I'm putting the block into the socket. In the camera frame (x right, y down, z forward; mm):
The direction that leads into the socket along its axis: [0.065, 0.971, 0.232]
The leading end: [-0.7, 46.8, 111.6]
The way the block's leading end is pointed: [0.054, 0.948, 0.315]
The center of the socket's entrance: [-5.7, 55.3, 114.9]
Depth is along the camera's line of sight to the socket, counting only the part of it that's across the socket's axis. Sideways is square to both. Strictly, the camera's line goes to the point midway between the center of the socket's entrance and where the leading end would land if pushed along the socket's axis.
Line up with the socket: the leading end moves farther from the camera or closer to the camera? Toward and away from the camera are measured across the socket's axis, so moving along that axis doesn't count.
Farther

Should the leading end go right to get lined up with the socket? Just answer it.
No

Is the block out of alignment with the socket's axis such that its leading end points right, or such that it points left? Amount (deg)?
0°

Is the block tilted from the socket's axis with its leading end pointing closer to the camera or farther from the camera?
Farther
